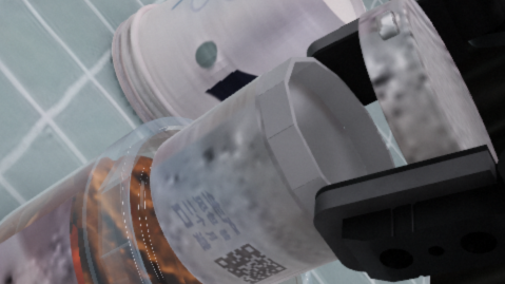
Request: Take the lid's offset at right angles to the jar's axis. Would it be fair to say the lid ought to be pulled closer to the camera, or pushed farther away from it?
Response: pulled

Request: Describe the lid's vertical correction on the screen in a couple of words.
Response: Move it up

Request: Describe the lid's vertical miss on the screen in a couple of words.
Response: Too far down

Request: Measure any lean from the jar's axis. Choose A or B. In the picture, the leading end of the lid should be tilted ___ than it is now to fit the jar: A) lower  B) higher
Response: A

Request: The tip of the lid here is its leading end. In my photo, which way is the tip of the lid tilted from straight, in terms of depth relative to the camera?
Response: Toward the camera

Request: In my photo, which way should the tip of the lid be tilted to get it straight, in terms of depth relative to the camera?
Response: Away from the camera
